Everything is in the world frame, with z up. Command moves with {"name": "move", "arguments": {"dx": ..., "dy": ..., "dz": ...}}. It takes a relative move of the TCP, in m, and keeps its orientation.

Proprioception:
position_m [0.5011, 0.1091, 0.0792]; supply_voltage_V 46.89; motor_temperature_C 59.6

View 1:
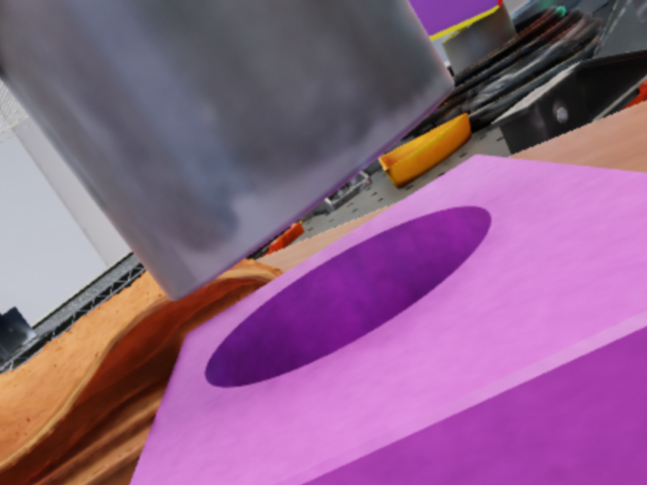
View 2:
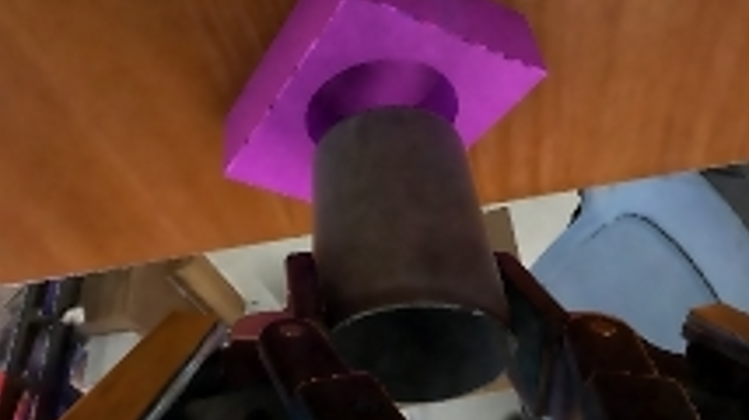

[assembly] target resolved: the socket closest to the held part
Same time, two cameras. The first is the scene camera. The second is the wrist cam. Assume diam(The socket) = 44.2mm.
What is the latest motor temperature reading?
59.6 C
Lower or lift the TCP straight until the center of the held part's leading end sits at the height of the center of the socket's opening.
{"name": "move", "arguments": {"dx": 0.0000, "dy": 0.0000, "dz": -0.0143}}
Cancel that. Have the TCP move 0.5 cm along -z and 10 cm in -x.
{"name": "move", "arguments": {"dx": -0.1000, "dy": 0.0000, "dz": -0.0050}}
